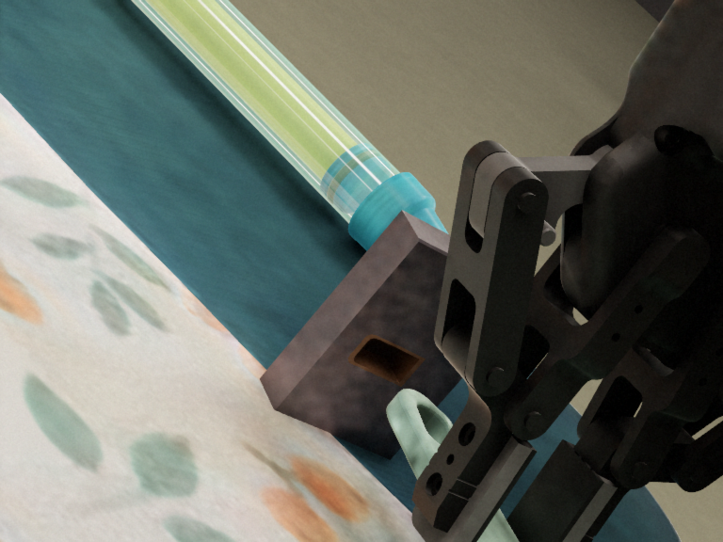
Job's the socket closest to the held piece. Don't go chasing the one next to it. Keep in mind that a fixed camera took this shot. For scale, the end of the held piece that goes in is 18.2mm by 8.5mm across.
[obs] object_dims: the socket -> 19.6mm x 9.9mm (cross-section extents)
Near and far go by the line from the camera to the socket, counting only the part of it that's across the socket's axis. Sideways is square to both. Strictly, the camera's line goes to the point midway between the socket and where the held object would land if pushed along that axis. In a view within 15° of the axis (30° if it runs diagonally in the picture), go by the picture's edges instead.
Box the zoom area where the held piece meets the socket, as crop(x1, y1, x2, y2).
crop(310, 320, 490, 500)
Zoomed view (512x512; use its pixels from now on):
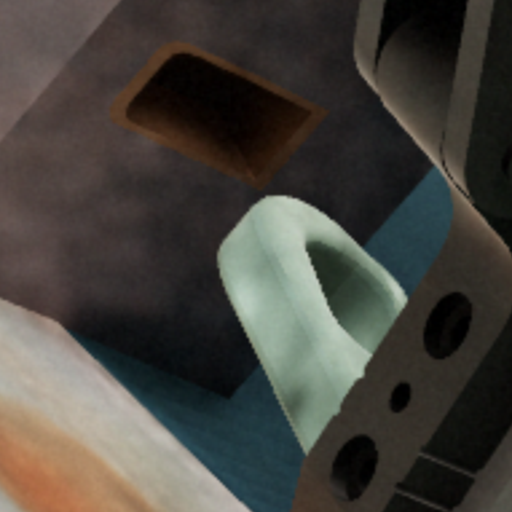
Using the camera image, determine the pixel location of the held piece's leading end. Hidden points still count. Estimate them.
(275, 225)
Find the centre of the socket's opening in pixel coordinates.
(216, 113)
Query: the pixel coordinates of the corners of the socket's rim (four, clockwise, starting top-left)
(177, 46), (313, 111), (254, 179), (118, 115)
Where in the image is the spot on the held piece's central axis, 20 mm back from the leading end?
(342, 346)
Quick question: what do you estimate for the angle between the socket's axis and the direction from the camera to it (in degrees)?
44°
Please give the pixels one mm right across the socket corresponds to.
9.7
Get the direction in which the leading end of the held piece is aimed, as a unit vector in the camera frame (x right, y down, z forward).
[-0.31, -0.55, 0.77]
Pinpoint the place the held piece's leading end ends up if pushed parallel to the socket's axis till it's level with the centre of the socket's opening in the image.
(216, 116)
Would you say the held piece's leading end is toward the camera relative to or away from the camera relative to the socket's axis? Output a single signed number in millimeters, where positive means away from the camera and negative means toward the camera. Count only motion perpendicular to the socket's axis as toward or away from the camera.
0.4
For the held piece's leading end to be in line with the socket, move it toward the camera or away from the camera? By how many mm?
toward, 0.4 mm
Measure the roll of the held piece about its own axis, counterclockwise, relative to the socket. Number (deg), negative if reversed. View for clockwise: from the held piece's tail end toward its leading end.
1
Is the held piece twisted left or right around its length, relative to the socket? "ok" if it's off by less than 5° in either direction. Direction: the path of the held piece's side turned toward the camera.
ok
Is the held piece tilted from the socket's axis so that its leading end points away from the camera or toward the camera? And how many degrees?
away, 3°
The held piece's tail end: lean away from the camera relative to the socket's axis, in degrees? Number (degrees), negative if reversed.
-3
